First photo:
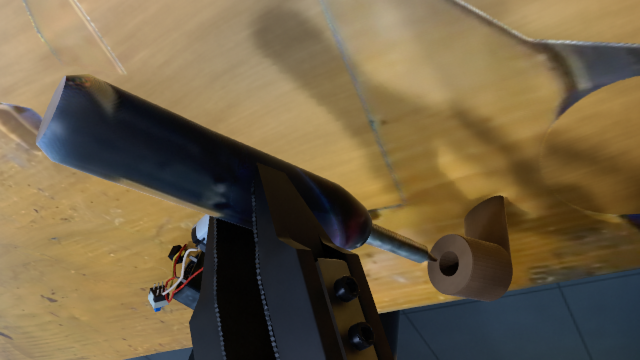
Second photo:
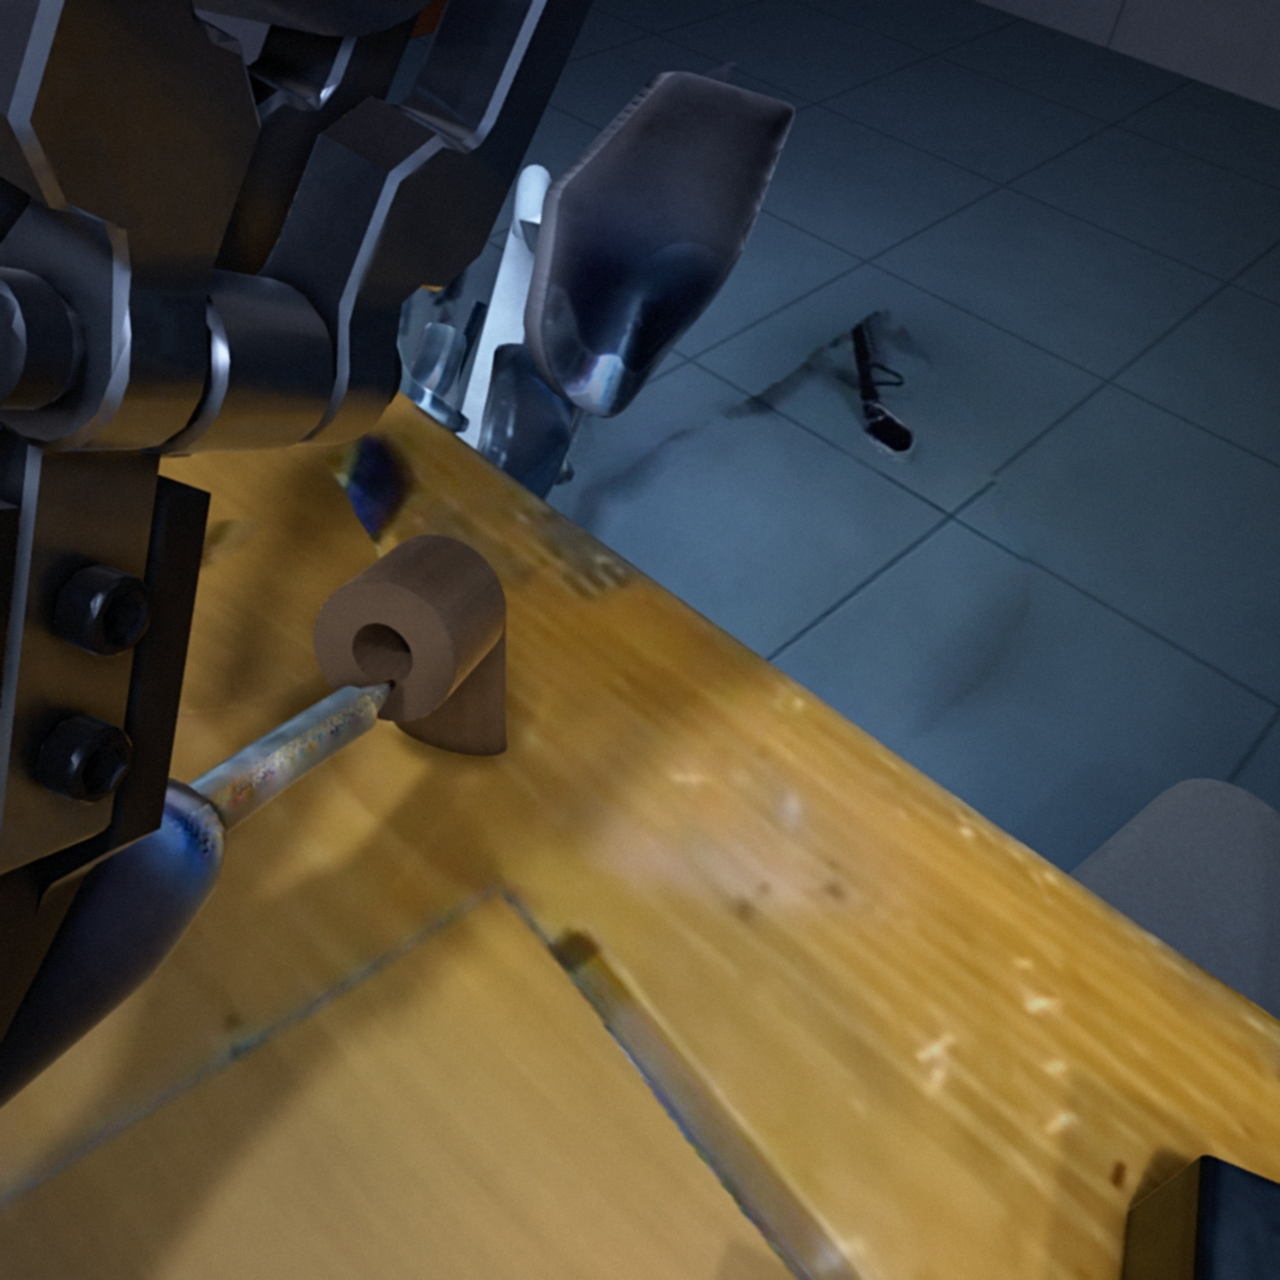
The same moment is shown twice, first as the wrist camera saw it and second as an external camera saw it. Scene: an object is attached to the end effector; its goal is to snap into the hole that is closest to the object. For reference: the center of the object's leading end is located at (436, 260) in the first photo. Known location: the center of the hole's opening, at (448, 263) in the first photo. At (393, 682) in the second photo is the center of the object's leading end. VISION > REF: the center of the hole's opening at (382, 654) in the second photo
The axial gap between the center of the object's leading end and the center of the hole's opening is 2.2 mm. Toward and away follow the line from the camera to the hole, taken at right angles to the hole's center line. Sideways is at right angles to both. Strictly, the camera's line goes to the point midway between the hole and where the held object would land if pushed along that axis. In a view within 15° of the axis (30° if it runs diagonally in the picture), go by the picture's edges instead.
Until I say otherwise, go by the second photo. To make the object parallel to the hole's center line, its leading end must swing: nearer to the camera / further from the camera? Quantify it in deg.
6 degrees further
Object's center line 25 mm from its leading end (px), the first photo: (389, 241)
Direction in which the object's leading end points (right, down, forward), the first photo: [0.76, 0.34, 0.55]
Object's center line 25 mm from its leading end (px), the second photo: (279, 768)
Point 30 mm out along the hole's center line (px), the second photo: (269, 756)
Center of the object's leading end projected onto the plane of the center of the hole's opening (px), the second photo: (400, 675)
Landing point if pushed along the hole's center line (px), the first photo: (441, 261)
